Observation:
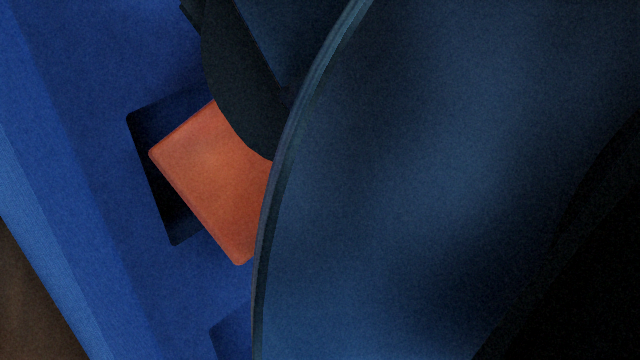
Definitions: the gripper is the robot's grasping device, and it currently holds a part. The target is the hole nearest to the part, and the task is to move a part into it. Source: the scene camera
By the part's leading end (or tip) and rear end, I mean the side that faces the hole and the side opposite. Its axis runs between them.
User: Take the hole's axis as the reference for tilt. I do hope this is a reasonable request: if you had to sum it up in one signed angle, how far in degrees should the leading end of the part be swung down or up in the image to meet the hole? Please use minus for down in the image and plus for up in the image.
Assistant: +19.5°
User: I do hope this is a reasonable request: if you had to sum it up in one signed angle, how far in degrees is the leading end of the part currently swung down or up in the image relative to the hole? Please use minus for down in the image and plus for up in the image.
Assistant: -19.5°
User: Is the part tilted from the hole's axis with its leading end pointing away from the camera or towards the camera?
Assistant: away
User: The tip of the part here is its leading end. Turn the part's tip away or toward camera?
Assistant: toward
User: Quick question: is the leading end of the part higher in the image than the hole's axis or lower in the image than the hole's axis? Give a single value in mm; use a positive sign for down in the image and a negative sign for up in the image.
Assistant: +0.1
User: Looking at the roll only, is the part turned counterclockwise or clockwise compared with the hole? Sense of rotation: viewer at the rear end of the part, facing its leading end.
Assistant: counterclockwise
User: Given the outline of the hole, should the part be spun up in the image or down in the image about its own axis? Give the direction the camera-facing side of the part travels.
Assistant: up
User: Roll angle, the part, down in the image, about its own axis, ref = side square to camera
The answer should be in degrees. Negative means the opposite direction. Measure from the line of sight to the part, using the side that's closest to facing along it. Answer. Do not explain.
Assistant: +13.5
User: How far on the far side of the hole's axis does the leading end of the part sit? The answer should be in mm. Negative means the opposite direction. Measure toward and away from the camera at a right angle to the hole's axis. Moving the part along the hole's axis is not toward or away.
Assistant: +0.3
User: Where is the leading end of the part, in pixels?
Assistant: [279, 131]
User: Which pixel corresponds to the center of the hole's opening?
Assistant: [255, 127]
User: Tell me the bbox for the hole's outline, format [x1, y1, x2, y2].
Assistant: [121, 22, 351, 247]
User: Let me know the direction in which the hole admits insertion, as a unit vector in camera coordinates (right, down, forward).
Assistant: [-0.70, -0.16, 0.70]
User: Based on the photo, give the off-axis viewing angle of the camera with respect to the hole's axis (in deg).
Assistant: 39.1°
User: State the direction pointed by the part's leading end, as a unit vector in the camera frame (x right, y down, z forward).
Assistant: [-0.57, 0.19, 0.80]
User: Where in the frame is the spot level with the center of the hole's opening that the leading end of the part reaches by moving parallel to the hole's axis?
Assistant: [256, 127]
